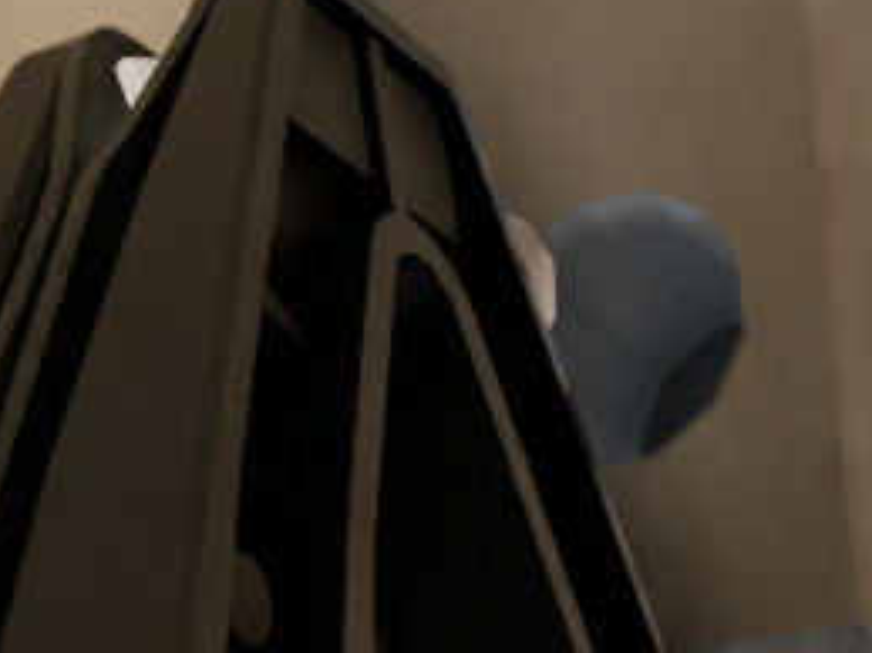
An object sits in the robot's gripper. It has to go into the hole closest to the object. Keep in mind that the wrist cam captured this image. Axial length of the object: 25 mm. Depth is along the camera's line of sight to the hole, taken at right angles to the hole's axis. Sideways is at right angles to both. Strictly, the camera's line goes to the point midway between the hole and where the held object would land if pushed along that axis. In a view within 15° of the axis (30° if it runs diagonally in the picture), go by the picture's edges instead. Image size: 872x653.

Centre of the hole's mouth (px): [612, 327]
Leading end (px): [463, 313]
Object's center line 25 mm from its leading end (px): [130, 71]
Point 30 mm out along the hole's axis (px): [250, 45]
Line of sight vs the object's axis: 37.5 degrees
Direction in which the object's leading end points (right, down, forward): [0.55, 0.51, 0.66]
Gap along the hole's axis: 13 mm
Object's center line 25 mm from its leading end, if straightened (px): [118, 59]
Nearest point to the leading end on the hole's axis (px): [468, 215]
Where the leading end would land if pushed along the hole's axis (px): [610, 421]
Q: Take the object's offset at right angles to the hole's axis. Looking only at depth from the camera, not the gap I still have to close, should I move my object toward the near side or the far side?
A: Toward the far side.
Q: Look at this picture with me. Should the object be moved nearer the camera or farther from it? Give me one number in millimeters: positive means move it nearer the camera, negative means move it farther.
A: -3 mm
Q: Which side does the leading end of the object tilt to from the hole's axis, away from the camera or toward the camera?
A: Away
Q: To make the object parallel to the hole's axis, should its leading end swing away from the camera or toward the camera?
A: Toward
